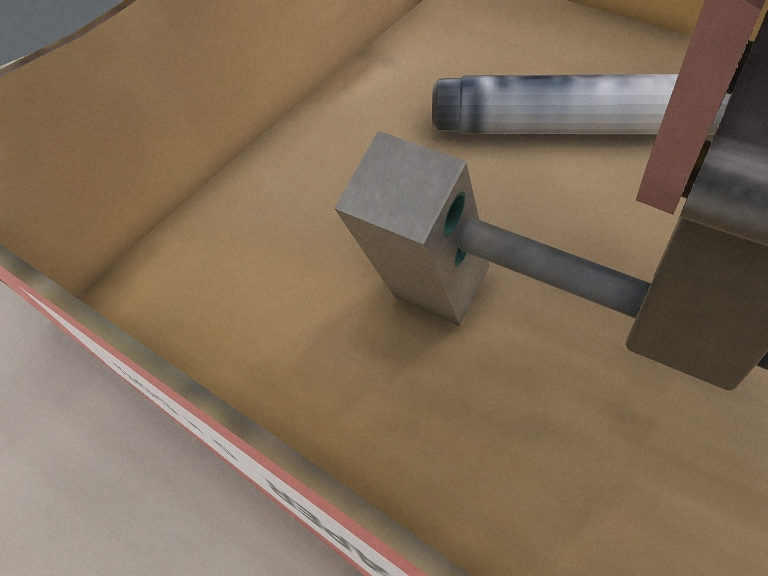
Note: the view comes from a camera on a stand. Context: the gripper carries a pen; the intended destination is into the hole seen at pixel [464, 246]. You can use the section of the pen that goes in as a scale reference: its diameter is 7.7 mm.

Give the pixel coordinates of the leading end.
[464, 233]

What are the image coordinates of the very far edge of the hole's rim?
[468, 248]

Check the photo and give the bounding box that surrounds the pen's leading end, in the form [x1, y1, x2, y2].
[456, 216, 471, 249]

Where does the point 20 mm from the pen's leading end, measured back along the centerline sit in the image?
[549, 265]

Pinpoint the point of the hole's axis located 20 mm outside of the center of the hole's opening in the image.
[545, 279]

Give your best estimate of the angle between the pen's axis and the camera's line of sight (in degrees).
75°

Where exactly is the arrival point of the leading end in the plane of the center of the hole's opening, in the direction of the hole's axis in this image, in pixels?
[462, 232]

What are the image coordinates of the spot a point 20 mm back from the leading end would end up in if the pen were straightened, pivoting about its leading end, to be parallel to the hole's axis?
[549, 266]

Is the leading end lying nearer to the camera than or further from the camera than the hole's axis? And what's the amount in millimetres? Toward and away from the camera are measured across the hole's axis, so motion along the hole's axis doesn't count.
Nearer, 6.3 mm

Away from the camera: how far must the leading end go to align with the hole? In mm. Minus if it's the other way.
6.3

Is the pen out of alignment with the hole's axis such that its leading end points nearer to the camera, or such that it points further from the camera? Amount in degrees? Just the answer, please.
Nearer, 1°

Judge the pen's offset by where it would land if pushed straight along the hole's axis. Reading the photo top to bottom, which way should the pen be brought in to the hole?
Toward the bottom

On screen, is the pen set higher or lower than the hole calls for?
higher

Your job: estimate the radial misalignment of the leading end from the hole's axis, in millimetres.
6.9 mm
